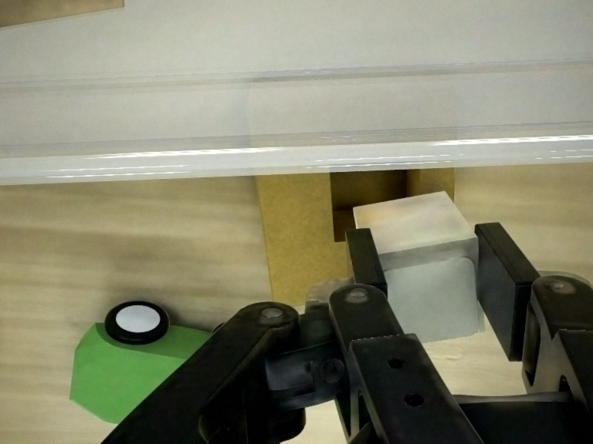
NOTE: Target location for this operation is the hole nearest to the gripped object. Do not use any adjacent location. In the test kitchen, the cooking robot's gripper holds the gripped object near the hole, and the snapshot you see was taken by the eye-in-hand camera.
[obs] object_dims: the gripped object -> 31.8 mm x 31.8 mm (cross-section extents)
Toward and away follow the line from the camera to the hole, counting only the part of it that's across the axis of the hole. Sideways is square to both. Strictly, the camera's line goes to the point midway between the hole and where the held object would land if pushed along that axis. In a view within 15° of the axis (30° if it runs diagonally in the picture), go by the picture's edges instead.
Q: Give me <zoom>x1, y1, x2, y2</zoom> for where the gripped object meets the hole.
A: <zoom>290, 80, 540, 330</zoom>
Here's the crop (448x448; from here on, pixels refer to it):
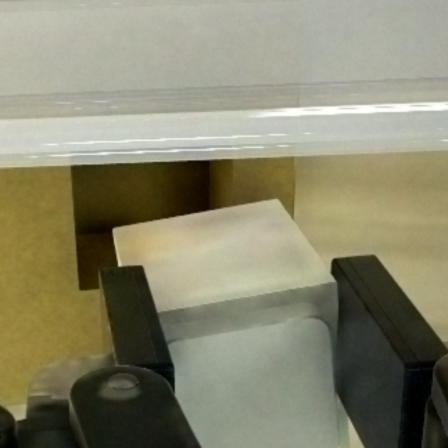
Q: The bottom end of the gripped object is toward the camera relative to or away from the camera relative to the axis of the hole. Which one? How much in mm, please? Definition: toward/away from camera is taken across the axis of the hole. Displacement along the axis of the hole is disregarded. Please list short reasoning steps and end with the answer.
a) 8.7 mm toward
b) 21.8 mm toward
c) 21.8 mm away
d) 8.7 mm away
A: Leading end at (204, 286), hole at (153, 217)
Gap along the axis ≈ 18.1 mm
Pushed straight in, it lands at (189, 243)
Its miss has a component of 36.1 px away from the camera
Scale that way ≈ 4.14 px/mm
Offset = 36.1 / 4.14 = 8.7 mm
Final answer: d
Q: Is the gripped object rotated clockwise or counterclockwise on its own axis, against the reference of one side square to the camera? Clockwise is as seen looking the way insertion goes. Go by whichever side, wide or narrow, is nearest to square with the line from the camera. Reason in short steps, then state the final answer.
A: Across its leading end, its midline runs from (124, 300) to (285, 272)
Square to the camera, that would run from (128, 316) to (282, 256)
So it's rolled about 13° clockwise
Final answer: clockwise
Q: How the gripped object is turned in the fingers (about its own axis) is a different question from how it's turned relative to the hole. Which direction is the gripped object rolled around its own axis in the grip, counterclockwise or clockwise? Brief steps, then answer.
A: Across its leading end, its midline runs from (124, 300) to (285, 272)
Square in the fingers, that would run from (123, 292) to (286, 281)
So it's rolled about 7° counterclockwise
Final answer: counterclockwise
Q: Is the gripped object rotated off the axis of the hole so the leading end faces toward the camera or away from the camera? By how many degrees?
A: 6° away
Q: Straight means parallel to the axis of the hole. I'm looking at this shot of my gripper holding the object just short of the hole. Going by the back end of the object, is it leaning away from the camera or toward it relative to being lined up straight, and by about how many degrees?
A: Toward the camera, 6°
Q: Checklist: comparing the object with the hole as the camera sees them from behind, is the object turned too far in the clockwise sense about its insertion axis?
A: No
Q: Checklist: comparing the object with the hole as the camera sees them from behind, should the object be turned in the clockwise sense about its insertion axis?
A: Yes
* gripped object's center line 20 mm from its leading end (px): (223, 333)
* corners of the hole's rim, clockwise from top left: (69, 151), (233, 137), (230, 278), (79, 290)
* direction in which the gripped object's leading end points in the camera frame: [0.01, -0.39, 0.92]
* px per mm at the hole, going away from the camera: 4.2
